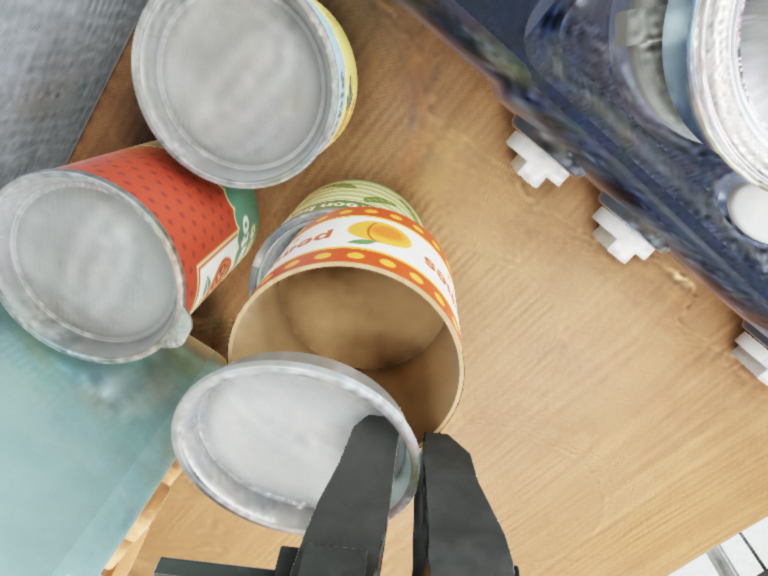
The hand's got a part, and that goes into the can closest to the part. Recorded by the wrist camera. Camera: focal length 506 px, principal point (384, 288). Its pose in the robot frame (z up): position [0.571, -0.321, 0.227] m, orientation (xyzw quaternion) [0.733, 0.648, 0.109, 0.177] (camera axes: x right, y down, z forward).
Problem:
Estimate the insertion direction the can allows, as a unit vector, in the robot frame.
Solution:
[0.00, 0.00, -1.00]

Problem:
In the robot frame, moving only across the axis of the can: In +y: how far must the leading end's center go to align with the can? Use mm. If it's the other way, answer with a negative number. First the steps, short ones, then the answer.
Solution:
Move right ≈ 6.2 mm, along [0.41, 0.91, 0.00]
Move away from the camera ≈ -19.4 mm, along [0.91, -0.41, 0.00]
y: 6.2 × 0.91 + -19.4 × -0.41 = 13.6 mm
Answer: 13.6

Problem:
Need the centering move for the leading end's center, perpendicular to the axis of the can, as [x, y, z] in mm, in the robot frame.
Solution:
[-15.3, 13.5, 0.0]

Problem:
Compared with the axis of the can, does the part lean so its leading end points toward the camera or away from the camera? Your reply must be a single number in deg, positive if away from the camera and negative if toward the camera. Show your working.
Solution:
Leading end at (303, 435)
10 mm back along its center line: (294, 464)
If it were straight, that would be at (294, 460)
The difference has a component of 4.4 px away from the camera
At about 2.91 px/mm, that's 4.4 / 2.91 = 1.5 mm
Its rear end leans asin(1.5 / 10) = 9° that way, so its leading end points toward the camera
Answer: -9

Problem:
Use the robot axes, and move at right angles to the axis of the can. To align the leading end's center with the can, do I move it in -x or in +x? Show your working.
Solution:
Move right ≈ 6.2 mm, along [0.41, 0.91, 0.00]
Move away from the camera ≈ -19.4 mm, along [0.91, -0.41, 0.00]
x: 6.2 × 0.41 + -19.4 × 0.91 = -15.1 mm
Answer: -x

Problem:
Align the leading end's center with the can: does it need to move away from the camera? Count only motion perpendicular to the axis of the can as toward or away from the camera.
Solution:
No

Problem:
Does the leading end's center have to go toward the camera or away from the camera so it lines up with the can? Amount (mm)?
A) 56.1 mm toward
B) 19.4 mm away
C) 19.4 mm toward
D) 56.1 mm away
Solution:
C

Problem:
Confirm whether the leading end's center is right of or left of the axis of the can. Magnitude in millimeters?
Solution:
Left, 6.2 mm
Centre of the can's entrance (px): (344, 372)
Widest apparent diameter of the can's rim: 229 px
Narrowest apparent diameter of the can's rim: 192 px
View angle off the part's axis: 50 degrees
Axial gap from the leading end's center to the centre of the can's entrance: 6.4 mm
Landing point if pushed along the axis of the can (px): (307, 420)
